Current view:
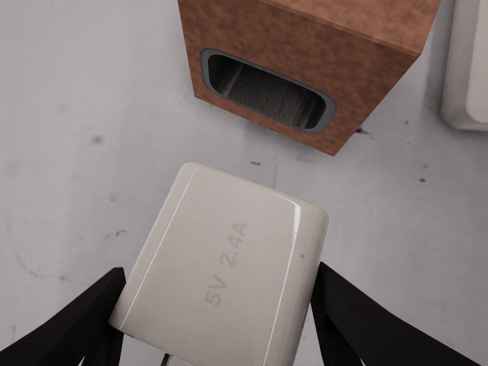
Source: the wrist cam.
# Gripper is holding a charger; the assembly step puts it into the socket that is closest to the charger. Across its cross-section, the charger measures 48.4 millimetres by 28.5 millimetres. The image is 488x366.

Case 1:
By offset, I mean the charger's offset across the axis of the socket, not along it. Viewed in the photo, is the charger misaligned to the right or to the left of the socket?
Right
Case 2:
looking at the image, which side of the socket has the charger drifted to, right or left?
right
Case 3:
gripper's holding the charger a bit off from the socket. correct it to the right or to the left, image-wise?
to the left
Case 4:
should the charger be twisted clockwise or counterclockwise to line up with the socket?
clockwise
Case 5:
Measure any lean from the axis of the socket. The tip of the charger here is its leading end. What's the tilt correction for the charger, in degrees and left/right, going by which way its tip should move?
5° right
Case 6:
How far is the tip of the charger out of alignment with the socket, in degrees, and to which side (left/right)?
5 degrees, left
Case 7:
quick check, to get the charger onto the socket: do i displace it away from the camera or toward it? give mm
away from the camera, 17.9 mm
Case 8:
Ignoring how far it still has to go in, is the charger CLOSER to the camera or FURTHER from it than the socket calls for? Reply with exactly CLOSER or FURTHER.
CLOSER
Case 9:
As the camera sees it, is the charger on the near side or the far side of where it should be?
the near side
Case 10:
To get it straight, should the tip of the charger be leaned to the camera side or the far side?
Lean it 6° to the camera side.
